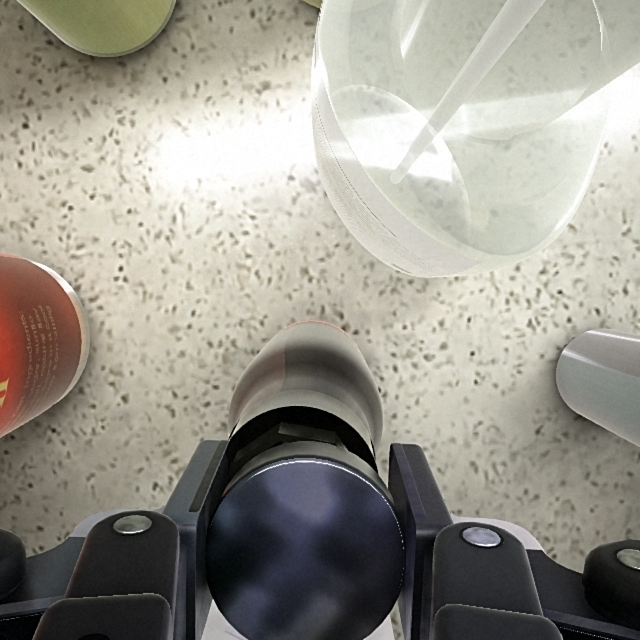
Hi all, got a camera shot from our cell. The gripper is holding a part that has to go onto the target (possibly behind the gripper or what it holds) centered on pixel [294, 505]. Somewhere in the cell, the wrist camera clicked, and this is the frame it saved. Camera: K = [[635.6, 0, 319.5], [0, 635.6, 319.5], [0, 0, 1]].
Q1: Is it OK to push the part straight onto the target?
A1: No. Swing the part's rear end 3° away from the viewer, pivoting on its leading end. Shift the part 2.7 mm to the left and 3.3 mm toward the viewer. Then push it straight on.
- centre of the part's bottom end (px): (307,531)
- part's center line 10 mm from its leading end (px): (305,552)
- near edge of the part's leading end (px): (316,440)
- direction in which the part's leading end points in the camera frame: [0.01, -0.02, 1.00]
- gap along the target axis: 2.9 mm
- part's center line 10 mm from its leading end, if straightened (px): (305,556)
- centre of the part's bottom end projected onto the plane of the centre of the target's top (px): (307,524)
